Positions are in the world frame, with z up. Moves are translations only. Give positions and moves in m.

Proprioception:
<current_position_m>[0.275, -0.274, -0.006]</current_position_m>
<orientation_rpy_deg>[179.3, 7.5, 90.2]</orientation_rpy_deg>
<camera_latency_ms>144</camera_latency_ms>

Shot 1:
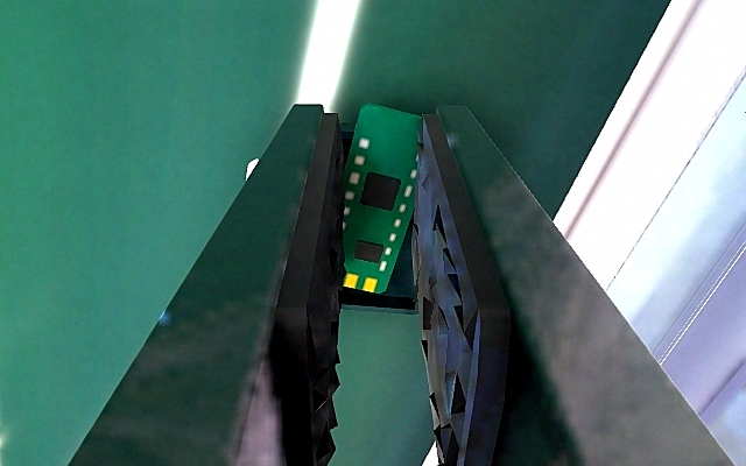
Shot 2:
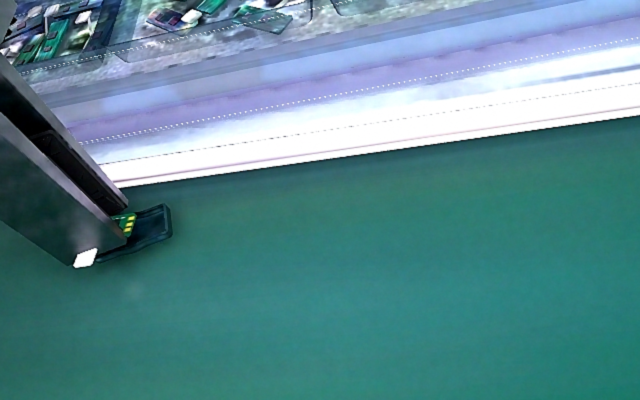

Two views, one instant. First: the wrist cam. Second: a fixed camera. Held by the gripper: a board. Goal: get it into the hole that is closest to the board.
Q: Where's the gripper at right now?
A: [0.275, -0.274, -0.006]

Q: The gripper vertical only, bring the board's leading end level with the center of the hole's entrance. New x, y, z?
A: [0.275, -0.274, -0.013]

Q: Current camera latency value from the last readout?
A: 144 ms
